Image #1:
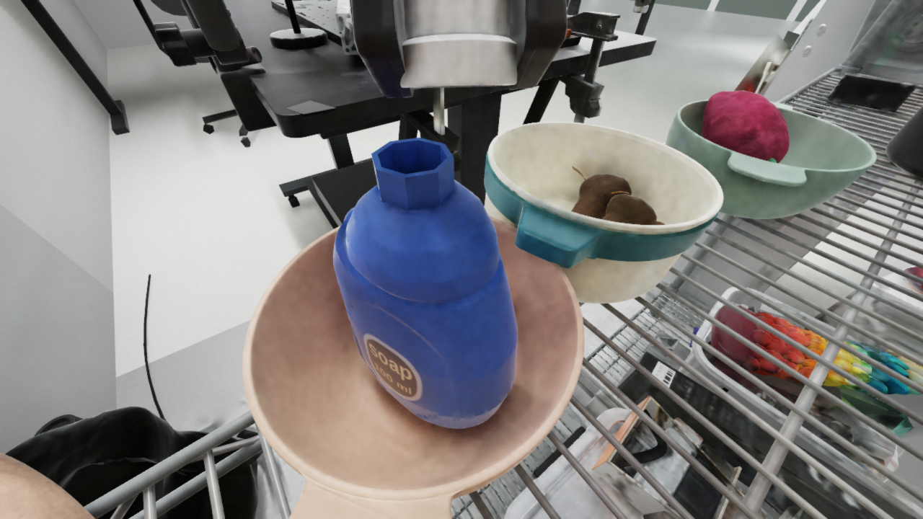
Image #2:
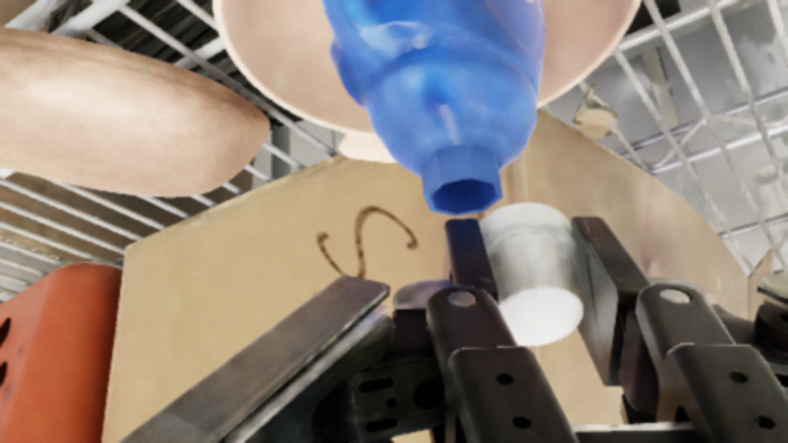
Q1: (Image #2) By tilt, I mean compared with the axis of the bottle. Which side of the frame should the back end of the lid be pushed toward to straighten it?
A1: Left
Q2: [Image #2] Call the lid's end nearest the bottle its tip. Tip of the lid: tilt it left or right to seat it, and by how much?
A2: Right by 2°
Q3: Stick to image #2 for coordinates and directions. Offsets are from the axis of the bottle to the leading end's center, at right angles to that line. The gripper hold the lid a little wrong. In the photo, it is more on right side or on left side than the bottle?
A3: Right side
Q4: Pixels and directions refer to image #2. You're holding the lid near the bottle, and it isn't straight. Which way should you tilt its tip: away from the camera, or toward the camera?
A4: toward
